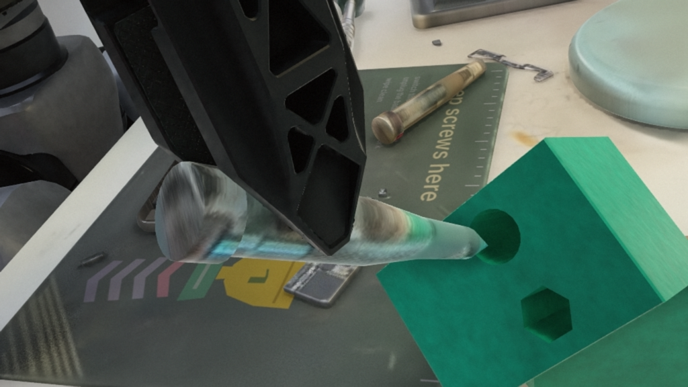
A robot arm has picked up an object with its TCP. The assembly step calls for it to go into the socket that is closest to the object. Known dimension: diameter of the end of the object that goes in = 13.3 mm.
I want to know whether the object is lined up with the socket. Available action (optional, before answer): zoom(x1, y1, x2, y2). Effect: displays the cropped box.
zoom(350, 150, 560, 360)
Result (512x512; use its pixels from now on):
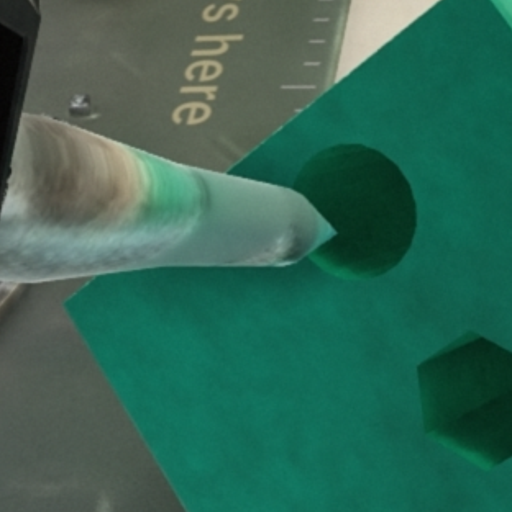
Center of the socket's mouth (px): (351, 211)
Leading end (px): (337, 233)
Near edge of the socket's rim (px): (413, 195)
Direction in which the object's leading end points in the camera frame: [0.75, 0.12, 0.65]
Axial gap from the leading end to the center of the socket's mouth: 2.9 mm
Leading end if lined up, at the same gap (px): (339, 215)
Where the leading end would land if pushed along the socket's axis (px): (349, 229)
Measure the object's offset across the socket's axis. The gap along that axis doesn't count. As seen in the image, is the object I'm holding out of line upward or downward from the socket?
downward
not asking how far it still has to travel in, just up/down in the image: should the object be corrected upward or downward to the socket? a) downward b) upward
b
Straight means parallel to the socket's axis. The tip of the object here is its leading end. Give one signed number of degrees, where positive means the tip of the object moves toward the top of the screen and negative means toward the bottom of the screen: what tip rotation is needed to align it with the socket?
13
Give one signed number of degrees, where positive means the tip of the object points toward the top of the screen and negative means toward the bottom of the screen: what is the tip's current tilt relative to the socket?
-13
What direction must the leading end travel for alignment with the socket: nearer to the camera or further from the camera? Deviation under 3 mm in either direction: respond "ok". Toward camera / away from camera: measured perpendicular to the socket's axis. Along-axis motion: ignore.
ok
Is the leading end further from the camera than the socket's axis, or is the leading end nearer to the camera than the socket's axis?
Further
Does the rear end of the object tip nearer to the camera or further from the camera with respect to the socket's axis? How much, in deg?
Further, 8°
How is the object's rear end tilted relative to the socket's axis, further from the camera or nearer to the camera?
Further
